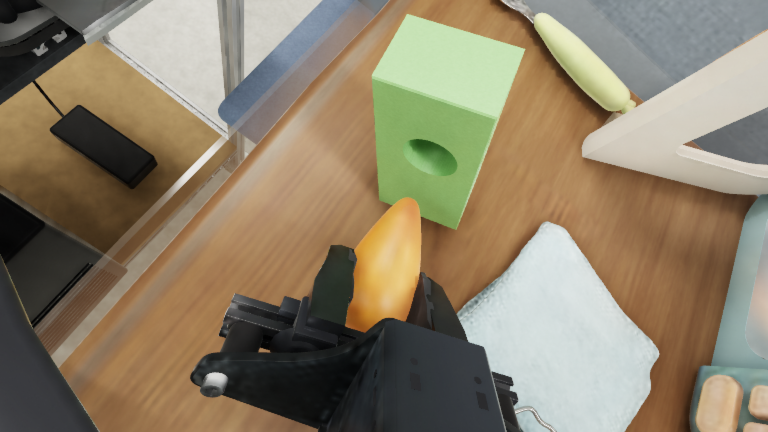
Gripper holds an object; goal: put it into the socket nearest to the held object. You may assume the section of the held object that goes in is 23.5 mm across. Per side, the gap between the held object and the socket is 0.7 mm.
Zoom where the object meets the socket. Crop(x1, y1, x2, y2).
crop(260, 80, 570, 390)
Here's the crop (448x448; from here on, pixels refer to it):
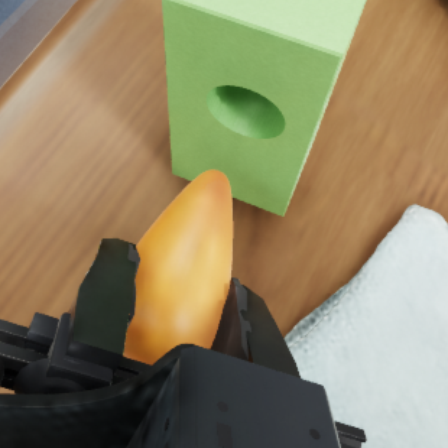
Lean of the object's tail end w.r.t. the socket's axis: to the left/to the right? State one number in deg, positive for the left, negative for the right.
-4
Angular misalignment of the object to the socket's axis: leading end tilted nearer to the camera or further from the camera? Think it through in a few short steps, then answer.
If it were straight, the object would be seen about 65° from end-on
It's seen about 76° from end-on
Its tail end leans 76 - 65 = 11° further from the camera, so its leading end points nearer to the camera
So: Nearer
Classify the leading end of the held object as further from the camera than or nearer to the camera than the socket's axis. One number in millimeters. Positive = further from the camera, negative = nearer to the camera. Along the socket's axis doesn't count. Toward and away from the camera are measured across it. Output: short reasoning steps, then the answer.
Leading end at (218, 170), socket at (245, 113)
Gap along the axis ≈ 18.7 mm
Pushed straight in, it lands at (242, 119)
Its miss has a component of 7.2 px further from the camera
Scale that way ≈ 1.74 px/mm
Offset = 7.2 / 1.74 = 4.1 mm
So: 4.1
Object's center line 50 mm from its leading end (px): (155, 334)
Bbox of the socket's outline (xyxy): [206, 85, 285, 138]
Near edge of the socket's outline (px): (255, 91)
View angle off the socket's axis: 59°
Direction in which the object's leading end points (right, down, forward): [0.36, -0.92, 0.18]
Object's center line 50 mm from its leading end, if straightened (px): (146, 328)
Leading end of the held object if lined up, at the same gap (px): (221, 164)
